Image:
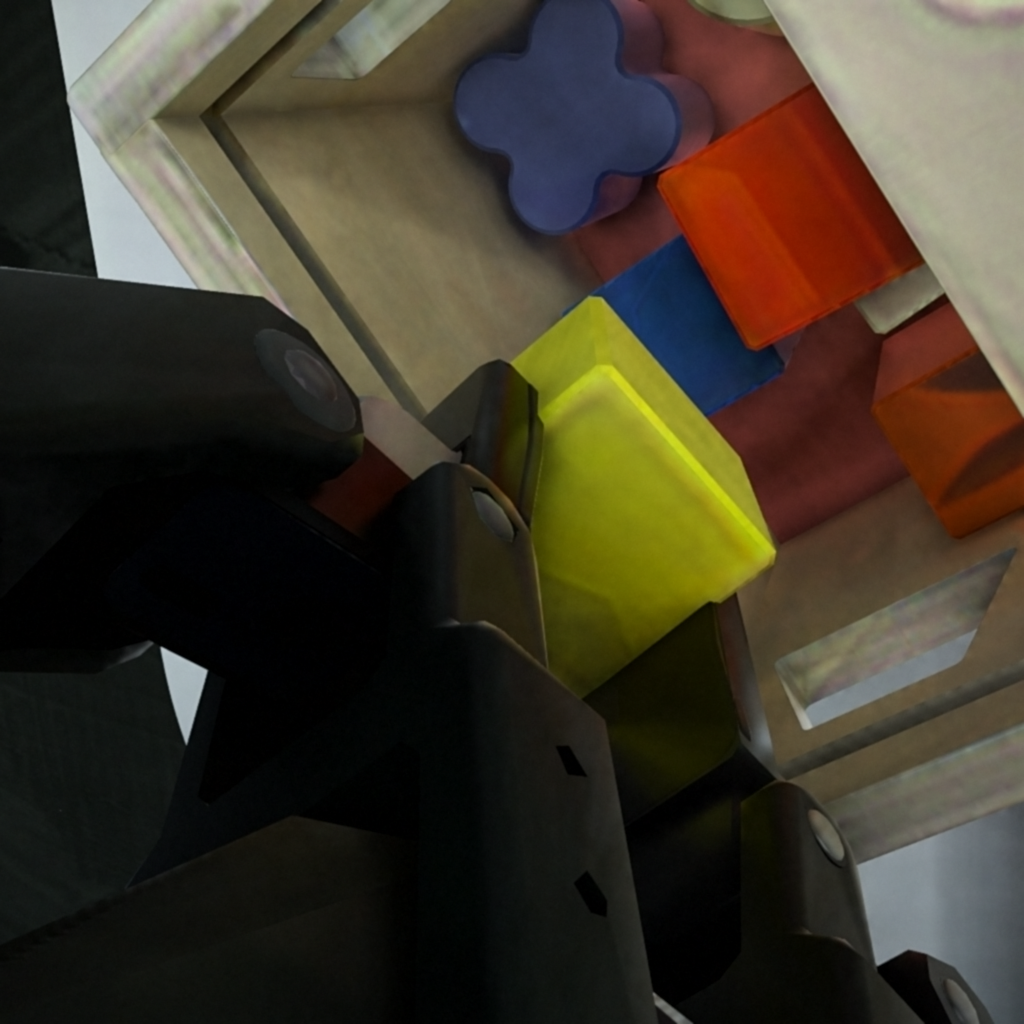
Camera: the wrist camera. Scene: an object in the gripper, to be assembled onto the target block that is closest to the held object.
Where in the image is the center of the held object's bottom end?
[581, 450]
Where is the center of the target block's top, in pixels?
[669, 343]
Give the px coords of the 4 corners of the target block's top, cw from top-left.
[556, 315], [696, 222], [788, 371], [644, 454]
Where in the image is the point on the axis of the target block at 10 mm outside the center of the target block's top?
[658, 355]
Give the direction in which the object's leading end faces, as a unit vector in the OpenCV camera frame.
[0.03, -0.43, 0.90]
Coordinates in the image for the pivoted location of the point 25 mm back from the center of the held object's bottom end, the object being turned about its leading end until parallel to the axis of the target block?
[523, 513]
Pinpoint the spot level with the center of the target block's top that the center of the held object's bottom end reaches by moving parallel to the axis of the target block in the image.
[670, 354]
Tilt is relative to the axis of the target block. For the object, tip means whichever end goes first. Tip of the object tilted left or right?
Left
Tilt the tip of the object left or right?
Right
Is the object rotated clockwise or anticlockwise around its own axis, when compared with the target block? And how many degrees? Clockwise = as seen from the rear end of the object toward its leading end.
anticlockwise, 5.5°
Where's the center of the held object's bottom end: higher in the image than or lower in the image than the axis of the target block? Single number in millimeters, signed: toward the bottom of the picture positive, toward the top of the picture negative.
2
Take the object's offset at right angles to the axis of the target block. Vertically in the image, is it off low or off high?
Low
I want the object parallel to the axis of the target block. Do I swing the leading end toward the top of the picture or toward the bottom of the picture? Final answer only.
down
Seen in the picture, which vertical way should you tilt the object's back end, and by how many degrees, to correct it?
Up, 5.3°
